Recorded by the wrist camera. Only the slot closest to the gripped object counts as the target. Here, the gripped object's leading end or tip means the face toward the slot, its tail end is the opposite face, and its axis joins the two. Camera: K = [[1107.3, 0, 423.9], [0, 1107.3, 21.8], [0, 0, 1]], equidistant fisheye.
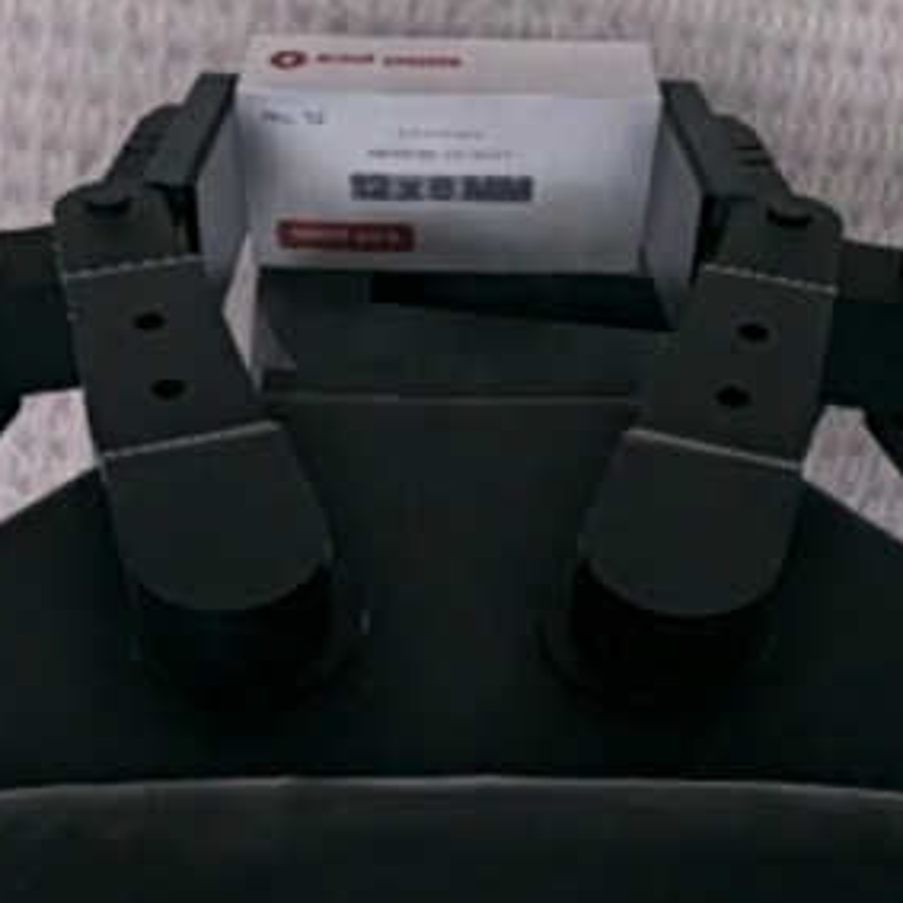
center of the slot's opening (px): (554, 293)
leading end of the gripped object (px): (444, 239)
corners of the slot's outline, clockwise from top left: (373, 246), (712, 283), (738, 337), (370, 301)
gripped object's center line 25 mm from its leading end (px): (448, 96)
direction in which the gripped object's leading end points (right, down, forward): [-0.01, 0.88, 0.47]
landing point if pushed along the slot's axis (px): (435, 285)
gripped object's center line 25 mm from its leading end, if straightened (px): (473, 83)
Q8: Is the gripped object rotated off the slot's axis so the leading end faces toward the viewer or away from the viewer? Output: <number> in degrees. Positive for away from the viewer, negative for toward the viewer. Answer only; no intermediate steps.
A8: 11.6
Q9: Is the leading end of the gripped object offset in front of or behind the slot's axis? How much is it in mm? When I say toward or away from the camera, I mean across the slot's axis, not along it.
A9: in front, 4.8 mm
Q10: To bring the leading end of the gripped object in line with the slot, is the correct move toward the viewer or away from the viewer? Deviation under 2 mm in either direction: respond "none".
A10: away
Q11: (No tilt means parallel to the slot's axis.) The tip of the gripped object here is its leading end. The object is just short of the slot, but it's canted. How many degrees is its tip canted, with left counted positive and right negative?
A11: -6.3°
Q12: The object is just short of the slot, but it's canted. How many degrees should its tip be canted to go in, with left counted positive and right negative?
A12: +6.3°
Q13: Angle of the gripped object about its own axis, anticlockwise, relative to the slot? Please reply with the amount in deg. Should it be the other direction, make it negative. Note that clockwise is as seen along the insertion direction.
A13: -1.5
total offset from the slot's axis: 18.5 mm
